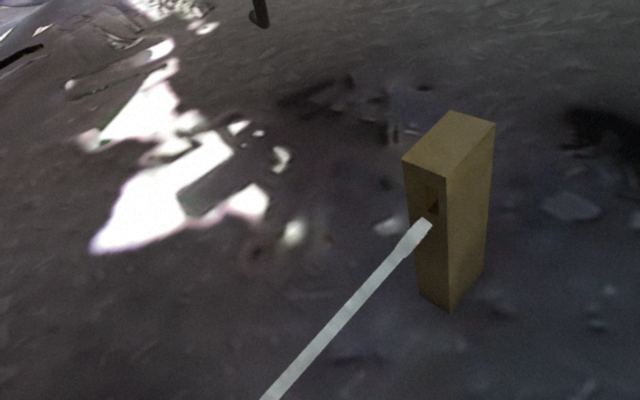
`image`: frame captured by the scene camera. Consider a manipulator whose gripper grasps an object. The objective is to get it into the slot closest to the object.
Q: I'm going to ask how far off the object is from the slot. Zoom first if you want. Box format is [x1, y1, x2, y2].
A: [320, 110, 540, 330]
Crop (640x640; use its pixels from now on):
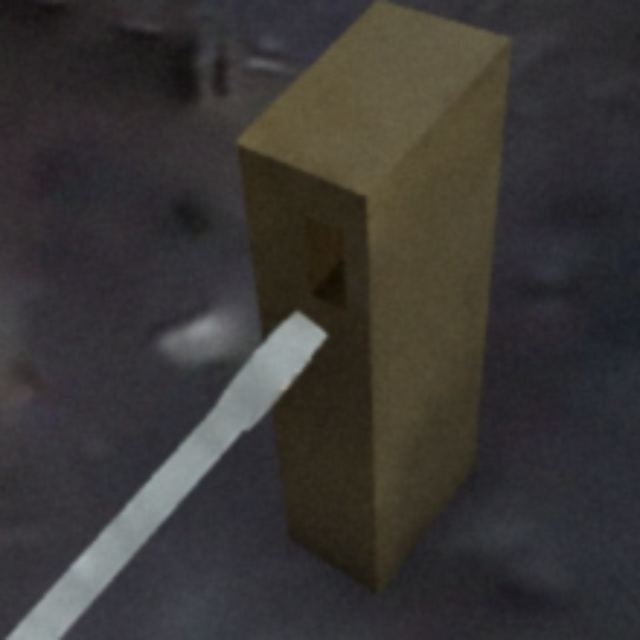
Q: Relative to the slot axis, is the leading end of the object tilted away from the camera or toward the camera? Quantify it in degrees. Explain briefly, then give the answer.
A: Leading end at (304, 334)
50 mm back along its center line: (50, 619)
If it were straight, that would be at (51, 621)
The difference has a component of 0.6 px toward the camera
At about 1.71 px/mm, that's 0.6 / 1.71 = 0.4 mm
Its back end leans asin(0.4 / 50) = 0° that way
=> 0 degrees
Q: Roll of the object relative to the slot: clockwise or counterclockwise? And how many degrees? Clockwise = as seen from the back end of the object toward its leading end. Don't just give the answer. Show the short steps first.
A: Across its leading end, its midline runs from (288, 322) to (319, 347)
Matched to the slot, that would run from (288, 326) to (320, 343)
So it's rolled about 23° clockwise
=> 23 degrees clockwise
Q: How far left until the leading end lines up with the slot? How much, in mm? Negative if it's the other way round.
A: +3.9
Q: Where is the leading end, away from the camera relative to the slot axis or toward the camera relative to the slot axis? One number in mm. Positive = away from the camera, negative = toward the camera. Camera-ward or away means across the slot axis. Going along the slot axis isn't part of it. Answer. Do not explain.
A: +5.0
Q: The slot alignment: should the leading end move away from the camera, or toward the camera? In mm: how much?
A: 5.0 mm toward
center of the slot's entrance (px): (325, 264)
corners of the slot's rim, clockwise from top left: (303, 214), (342, 231), (346, 312), (310, 294)
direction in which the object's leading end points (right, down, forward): [0.68, -0.63, 0.37]
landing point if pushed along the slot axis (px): (335, 299)
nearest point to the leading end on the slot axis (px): (293, 300)
